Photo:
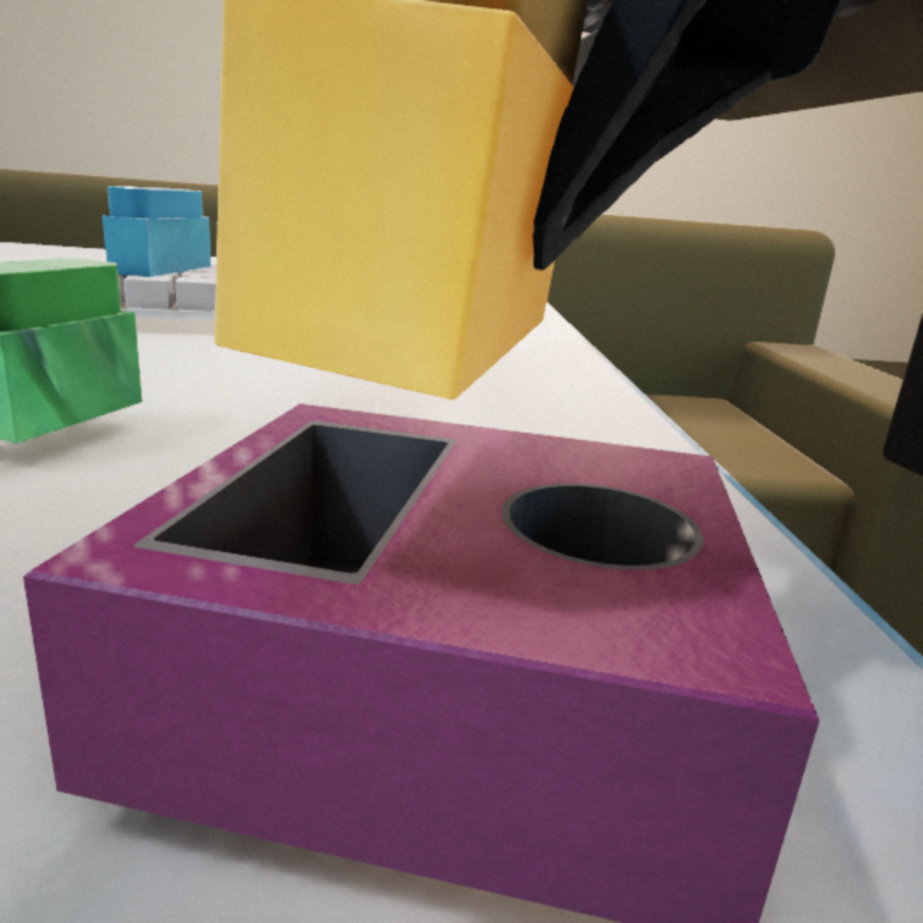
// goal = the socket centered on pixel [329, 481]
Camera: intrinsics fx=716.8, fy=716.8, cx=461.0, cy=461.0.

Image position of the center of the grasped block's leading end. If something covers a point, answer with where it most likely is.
(415, 330)
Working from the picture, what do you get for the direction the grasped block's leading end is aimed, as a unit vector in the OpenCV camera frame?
[-0.15, 0.92, 0.37]
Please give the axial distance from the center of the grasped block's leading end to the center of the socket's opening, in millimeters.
32.7 mm
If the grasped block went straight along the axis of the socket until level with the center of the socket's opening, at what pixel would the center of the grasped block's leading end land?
(405, 522)
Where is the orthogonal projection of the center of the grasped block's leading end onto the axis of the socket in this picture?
(331, 308)
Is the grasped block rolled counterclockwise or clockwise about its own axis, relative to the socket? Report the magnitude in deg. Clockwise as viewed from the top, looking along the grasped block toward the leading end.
Clockwise, 3.9°
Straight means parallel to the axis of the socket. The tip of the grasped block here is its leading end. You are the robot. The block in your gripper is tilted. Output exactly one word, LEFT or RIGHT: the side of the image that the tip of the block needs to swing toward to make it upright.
RIGHT
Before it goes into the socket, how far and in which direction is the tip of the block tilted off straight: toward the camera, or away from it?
2.2° away from the camera
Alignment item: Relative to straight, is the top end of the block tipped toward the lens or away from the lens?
The top end is tipped 2.2° toward the lens.
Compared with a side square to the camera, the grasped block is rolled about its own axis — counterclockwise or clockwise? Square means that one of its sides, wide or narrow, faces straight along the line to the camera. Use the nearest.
Clockwise
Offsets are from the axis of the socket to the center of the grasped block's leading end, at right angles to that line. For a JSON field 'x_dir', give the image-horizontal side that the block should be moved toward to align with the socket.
left
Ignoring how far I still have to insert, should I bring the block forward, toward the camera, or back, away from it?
I should bring it back.
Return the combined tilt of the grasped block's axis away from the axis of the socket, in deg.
4.9°
